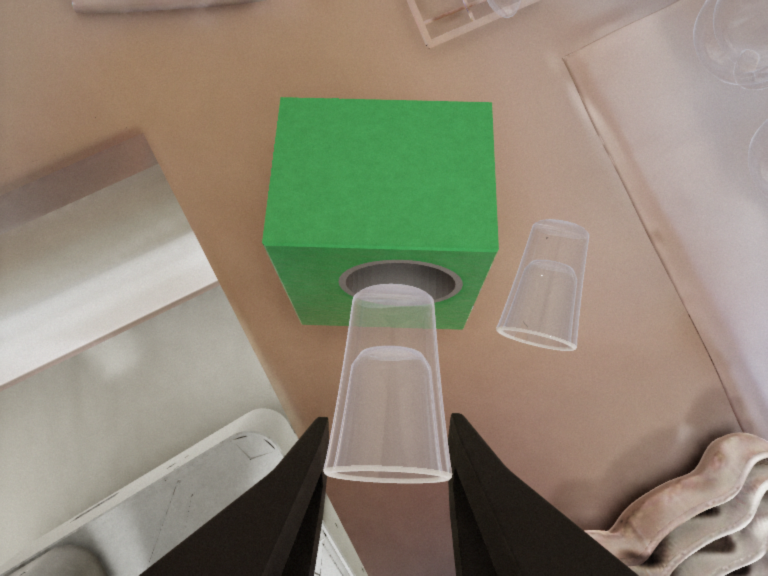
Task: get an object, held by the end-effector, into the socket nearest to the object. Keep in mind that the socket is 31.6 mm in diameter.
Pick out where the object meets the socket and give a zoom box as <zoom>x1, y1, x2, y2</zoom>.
<zoom>190, 130, 550, 490</zoom>
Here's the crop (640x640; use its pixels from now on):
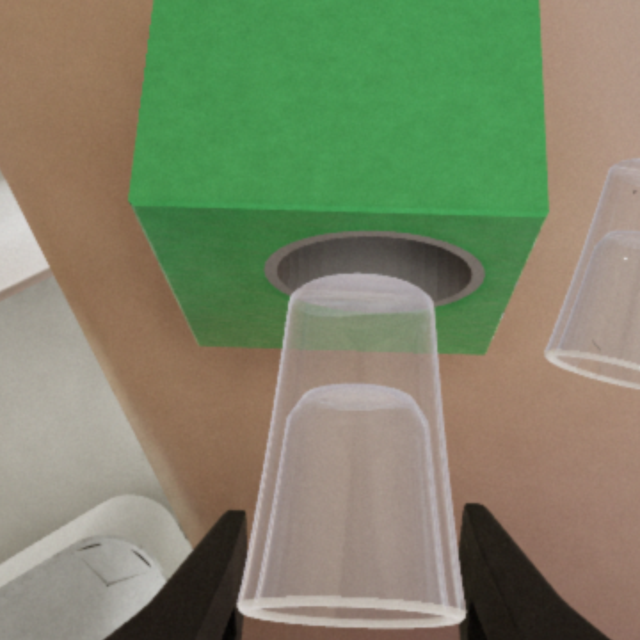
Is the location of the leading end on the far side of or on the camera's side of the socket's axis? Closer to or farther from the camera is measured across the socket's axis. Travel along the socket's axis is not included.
Far side
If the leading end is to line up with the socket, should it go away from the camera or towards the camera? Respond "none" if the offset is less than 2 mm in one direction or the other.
Towards
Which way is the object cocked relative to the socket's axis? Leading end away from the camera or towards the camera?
Away
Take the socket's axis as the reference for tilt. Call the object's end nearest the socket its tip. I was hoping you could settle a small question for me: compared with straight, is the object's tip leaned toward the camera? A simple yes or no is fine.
No
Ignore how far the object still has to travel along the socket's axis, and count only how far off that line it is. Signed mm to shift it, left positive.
-2.0 mm
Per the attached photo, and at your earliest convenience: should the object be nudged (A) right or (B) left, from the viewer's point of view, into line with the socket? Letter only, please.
A
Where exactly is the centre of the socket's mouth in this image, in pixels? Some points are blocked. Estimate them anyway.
(374, 275)
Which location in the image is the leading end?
(361, 301)
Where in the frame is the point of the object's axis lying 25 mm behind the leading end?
(356, 445)
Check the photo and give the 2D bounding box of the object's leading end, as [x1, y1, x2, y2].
[289, 270, 434, 327]
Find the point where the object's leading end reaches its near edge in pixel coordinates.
(361, 270)
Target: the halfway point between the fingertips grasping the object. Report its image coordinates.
(353, 537)
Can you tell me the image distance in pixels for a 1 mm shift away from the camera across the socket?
2.3
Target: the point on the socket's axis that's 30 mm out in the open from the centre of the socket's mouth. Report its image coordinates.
(369, 459)
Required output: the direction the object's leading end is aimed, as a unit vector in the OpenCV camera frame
[0.04, -0.91, 0.41]
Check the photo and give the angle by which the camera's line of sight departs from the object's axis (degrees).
67.0
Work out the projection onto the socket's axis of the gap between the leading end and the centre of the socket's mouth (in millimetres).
1.6
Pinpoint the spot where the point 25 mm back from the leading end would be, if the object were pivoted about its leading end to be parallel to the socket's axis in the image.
(357, 447)
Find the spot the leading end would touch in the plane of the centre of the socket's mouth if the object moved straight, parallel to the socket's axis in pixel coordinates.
(361, 291)
